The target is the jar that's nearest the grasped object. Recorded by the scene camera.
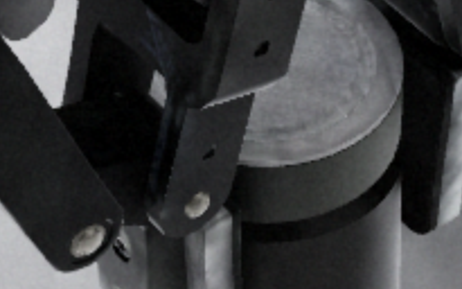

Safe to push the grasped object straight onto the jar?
Not yet. Swing the grasped object's upper end 7 degrees farther from the camera, pivoting on its leading end. Then push it straight on.
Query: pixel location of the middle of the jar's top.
(270, 154)
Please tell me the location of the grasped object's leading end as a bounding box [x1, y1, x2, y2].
[132, 29, 399, 222]
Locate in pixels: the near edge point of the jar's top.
(273, 243)
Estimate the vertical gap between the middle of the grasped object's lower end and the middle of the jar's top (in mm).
7 mm
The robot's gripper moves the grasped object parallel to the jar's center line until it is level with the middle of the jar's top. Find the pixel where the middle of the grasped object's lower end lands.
(267, 155)
